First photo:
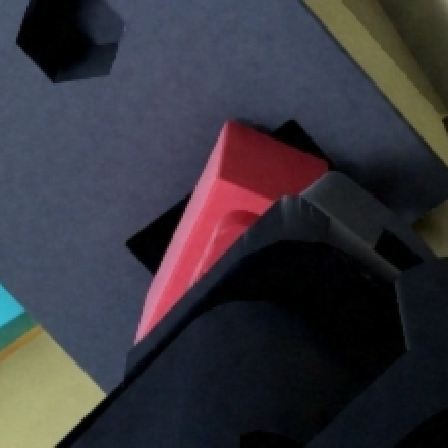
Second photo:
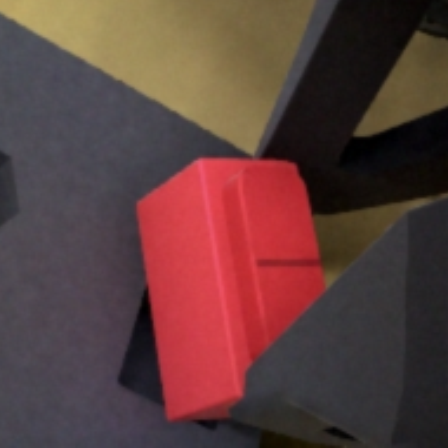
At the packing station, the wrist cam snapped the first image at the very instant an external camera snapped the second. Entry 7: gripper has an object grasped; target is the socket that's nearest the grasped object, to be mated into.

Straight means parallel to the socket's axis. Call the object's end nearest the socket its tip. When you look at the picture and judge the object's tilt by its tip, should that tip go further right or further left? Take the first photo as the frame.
The tip should go further left.
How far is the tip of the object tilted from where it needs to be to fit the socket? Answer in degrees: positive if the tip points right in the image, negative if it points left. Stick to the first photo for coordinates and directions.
+2.6°
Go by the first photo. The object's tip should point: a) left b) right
a
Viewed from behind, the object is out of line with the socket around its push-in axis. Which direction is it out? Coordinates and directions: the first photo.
Counterclockwise
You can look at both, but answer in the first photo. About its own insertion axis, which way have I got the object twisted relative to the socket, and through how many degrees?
Counterclockwise, through 27.1 degrees.
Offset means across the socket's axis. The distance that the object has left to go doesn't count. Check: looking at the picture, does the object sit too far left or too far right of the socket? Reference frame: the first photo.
Too far left
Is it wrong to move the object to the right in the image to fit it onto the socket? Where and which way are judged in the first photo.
No
